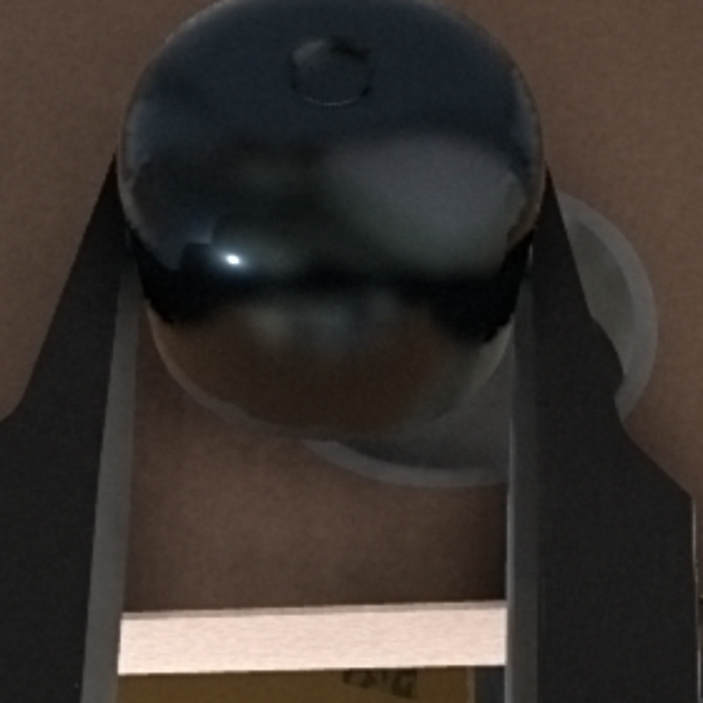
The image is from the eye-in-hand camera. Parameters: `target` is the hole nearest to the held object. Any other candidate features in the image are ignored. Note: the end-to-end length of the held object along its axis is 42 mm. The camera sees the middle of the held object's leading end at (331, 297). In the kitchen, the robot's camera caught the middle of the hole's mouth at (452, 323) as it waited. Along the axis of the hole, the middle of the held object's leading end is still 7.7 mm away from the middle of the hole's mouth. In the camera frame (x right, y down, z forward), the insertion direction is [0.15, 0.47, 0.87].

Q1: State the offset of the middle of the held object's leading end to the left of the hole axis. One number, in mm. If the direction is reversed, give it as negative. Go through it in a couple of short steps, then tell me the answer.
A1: Leading end at (331, 297), hole at (452, 323)
Gap along the axis ≈ 7.7 mm
Pushed straight in, it lands at (341, 326)
Its miss has a component of 108.4 px to the left
Scale that way ≈ 9.35 px/mm
Offset = 108.4 / 9.35 = 11.6 mm
So: 11.6
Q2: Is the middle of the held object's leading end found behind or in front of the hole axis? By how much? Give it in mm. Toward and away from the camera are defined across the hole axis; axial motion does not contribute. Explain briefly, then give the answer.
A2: Leading end at (331, 297), hole at (452, 323)
Gap along the axis ≈ 7.7 mm
Pushed straight in, it lands at (341, 326)
Its miss has a component of 24.2 px away from the viewer
Scale that way ≈ 8.61 px/mm
Offset = 24.2 / 8.61 = 2.8 mm
So: behind, 2.8 mm
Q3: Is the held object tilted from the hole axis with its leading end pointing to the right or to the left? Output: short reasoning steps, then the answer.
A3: Leading end at (331, 297)
30 mm back along its center line: (331, 148)
If it were straight, that would be at (281, 153)
The difference has a component of 49.6 px to the right
At about 11.78 px/mm, that's 49.6 / 11.78 = 4.2 mm
Its rear end leans asin(4.2 / 30) = 8° that way, so its leading end points to the left
So: left
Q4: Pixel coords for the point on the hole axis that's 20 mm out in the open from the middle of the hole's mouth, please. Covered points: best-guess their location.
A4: (437, 240)
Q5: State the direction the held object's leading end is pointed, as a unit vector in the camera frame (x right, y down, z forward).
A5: [0.01, 0.49, 0.87]
